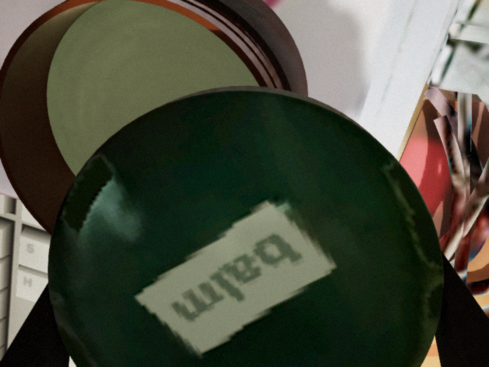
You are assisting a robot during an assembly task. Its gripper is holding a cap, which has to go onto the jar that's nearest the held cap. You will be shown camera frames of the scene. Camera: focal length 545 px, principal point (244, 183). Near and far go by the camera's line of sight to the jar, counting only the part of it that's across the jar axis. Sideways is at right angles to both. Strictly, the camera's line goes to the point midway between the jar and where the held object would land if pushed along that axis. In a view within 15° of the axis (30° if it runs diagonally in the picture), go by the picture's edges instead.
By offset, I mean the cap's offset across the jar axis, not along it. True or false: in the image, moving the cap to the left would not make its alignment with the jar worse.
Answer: True
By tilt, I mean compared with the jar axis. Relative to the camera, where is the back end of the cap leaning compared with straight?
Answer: Toward the camera
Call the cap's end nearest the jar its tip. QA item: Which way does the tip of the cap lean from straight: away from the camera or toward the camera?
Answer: The tip leans 13° away from the camera.
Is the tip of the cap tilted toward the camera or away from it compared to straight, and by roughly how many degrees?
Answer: Away from the camera, 13°
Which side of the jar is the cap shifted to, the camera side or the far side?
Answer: The far side, 4.7 mm.
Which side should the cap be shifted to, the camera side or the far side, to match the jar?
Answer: The camera side, 4.7 mm.
